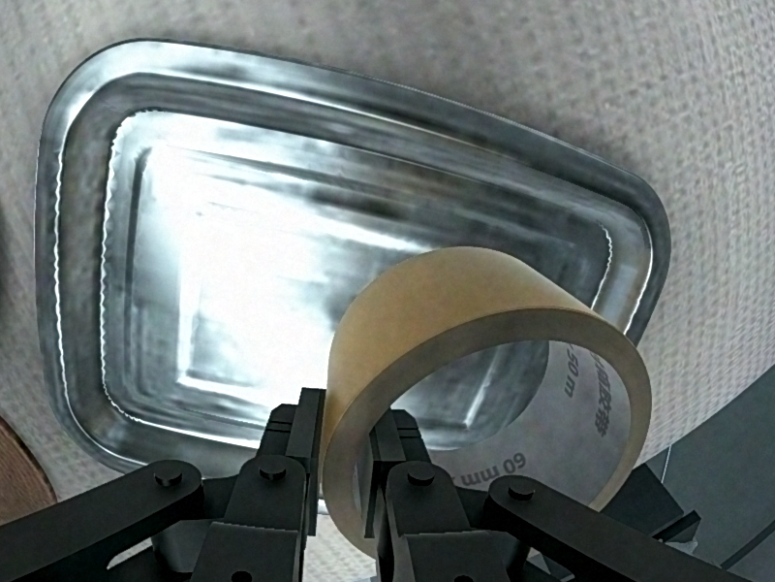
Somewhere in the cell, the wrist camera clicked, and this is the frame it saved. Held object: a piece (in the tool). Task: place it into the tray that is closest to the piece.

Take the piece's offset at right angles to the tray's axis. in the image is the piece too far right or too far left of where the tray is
too far right

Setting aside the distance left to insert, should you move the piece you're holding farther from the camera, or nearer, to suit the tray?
Nearer

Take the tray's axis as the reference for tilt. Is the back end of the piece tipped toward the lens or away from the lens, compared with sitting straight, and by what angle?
Toward the lens, 4°

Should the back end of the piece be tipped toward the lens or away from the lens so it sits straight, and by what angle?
Away from the lens, 4°
